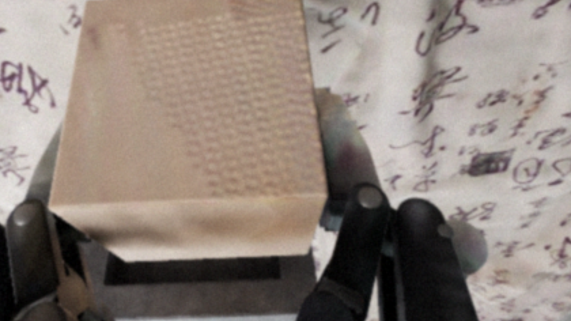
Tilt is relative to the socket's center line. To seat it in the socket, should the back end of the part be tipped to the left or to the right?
right

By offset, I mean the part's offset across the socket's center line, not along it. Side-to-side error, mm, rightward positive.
8.4 mm

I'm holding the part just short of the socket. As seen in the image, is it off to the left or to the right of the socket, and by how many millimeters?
To the right, 8.4 mm

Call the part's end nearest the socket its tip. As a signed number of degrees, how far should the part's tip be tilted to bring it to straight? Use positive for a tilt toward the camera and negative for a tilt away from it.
+12°
